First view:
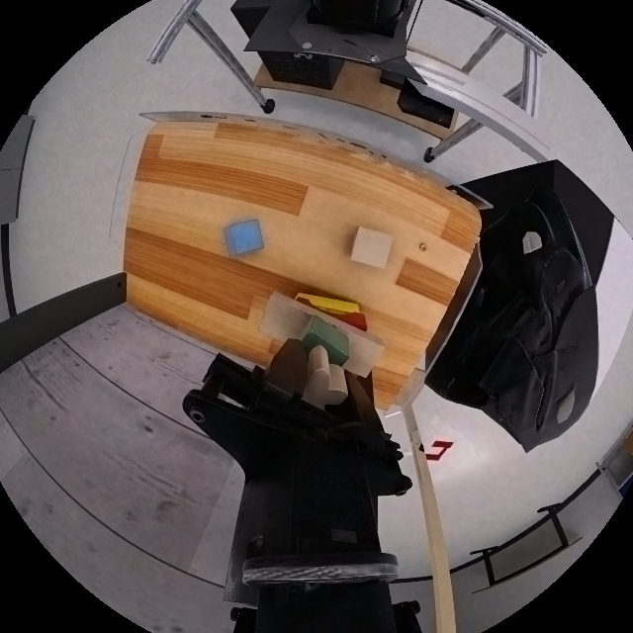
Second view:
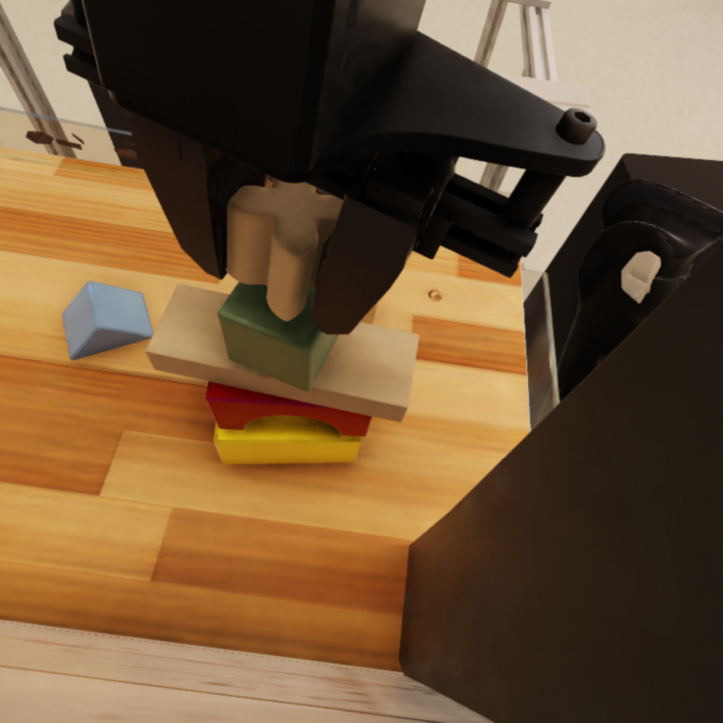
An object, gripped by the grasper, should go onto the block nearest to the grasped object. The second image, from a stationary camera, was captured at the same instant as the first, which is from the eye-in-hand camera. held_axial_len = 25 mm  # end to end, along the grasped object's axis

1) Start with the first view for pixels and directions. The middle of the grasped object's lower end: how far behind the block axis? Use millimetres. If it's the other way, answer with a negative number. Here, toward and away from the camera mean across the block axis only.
-0.2
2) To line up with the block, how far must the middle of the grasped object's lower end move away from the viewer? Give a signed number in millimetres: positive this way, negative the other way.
0.2
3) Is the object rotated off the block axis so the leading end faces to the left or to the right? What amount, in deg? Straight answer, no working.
left, 7 degrees
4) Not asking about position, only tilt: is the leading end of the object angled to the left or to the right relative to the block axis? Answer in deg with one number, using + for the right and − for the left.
-7
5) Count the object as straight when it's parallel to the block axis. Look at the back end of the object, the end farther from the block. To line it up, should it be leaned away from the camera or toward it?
Away
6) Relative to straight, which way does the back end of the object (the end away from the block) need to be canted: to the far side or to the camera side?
Far side
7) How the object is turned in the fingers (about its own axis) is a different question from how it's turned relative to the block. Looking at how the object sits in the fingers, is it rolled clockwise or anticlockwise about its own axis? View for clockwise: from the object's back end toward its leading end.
clockwise
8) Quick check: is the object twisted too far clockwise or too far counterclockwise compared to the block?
clockwise
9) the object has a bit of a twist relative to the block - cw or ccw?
cw
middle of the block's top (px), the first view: [316, 361]
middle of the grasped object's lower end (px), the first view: [315, 369]
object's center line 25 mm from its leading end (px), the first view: [317, 396]
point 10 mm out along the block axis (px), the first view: [314, 370]
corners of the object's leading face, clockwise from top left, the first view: [285, 365], [320, 342], [345, 372], [311, 392]
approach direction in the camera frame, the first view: [0.11, -0.35, 0.93]
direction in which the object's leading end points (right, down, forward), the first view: [-0.02, -0.34, 0.94]
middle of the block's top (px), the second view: [285, 293]
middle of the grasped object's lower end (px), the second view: [285, 274]
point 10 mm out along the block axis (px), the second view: [284, 271]
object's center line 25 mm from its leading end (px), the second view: [295, 204]
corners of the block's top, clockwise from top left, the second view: [264, 242], [350, 275], [308, 351], [215, 312]
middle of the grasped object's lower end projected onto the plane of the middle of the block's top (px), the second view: [286, 292]
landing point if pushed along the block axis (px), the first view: [317, 361]
